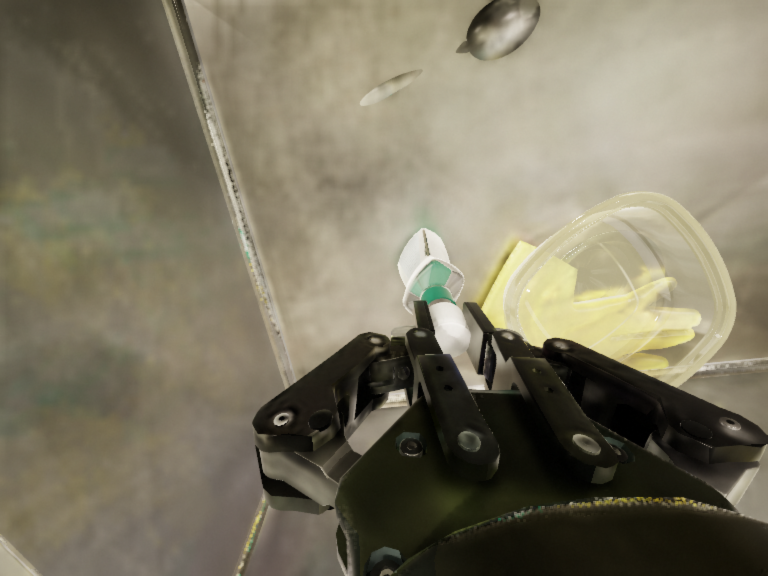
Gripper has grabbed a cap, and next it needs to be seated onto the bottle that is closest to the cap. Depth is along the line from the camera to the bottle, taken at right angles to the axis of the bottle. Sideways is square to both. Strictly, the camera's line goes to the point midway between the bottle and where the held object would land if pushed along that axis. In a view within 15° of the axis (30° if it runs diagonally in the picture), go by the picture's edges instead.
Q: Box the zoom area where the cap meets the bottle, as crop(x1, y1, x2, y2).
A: crop(400, 270, 500, 370)
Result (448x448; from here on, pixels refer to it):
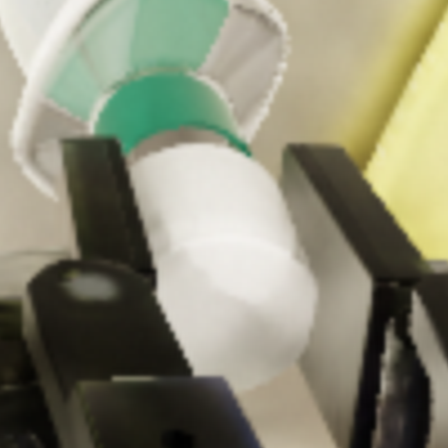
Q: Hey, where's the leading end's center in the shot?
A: [189, 223]
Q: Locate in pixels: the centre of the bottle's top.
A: [182, 191]
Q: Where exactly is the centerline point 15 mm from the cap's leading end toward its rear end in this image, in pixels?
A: [212, 300]
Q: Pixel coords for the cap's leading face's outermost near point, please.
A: [162, 149]
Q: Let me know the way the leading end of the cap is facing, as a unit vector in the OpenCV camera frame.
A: [0.00, -0.49, 0.87]
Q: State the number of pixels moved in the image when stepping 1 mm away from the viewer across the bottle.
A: 6.7
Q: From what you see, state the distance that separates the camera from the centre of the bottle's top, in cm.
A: 18.3 cm
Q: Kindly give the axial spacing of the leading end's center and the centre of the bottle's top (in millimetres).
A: 12.2 mm
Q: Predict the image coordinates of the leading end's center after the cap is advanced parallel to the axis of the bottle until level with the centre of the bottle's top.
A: [173, 177]
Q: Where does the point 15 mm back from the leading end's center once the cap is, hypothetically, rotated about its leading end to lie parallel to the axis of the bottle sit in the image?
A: [212, 288]
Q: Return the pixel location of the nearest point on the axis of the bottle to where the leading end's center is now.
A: [199, 237]
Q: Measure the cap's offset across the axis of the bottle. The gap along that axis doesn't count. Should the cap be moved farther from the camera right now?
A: Yes
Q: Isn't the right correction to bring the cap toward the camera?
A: No
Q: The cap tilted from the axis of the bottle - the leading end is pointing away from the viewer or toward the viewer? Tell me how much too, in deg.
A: toward, 6°
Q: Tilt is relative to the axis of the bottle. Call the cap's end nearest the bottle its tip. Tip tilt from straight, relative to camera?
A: 6° toward the camera.
